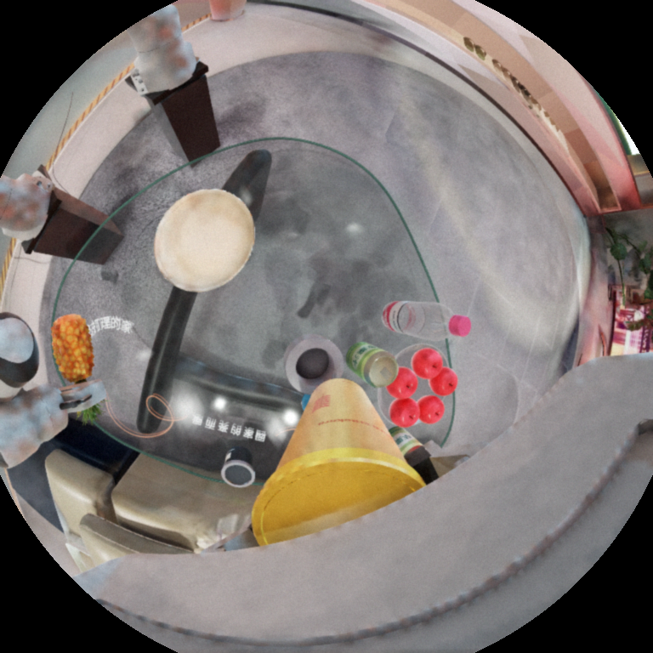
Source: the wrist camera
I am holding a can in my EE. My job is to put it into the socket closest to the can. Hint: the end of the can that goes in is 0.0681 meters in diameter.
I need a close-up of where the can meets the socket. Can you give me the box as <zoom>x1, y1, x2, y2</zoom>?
<zoom>220, 310, 520, 610</zoom>
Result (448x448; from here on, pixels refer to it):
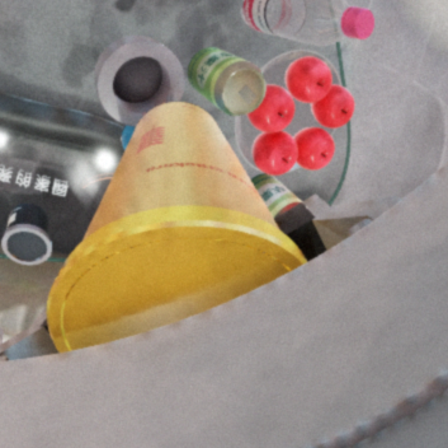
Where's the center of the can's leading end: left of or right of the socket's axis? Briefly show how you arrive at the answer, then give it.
Leading end at (177, 145), socket at (142, 85)
Gap along the axis ≈ 184.4 mm
Pushed straight in, it lands at (133, 82)
Its miss has a component of 9.0 px left
Scale that way ≈ 0.8 px/mm
Offset = 9.0 / 0.8 = 11.2 mm
=> Left
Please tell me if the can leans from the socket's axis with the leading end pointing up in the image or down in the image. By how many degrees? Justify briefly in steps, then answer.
Leading end at (177, 145)
50 mm back along its center line: (178, 165)
If it were straight, that would be at (199, 176)
The difference has a component of 12.1 px up in the image
At about 1.37 px/mm, that's 12.1 / 1.37 = 8.8 mm
Its tail end leans asin(8.8 / 50) = 10° that way, so its leading end points down in the image
=> 10° down
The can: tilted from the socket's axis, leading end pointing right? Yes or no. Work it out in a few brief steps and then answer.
Leading end at (177, 145)
50 mm back along its center line: (178, 165)
If it were straight, that would be at (199, 176)
The difference has a component of 21.0 px left
At about 1.53 px/mm, that's 21.0 / 1.53 = 13.7 mm
Its tail end leans asin(13.7 / 50) = 16° that way, so its leading end points right
=> Yes
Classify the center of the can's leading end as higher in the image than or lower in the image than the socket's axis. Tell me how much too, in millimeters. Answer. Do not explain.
3.9 mm higher
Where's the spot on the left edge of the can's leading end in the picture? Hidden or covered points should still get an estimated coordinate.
(132, 146)
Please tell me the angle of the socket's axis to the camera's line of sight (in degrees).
19
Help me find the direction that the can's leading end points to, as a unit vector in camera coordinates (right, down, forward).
[0.04, 0.07, 1.00]
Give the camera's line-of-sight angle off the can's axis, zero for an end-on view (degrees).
15
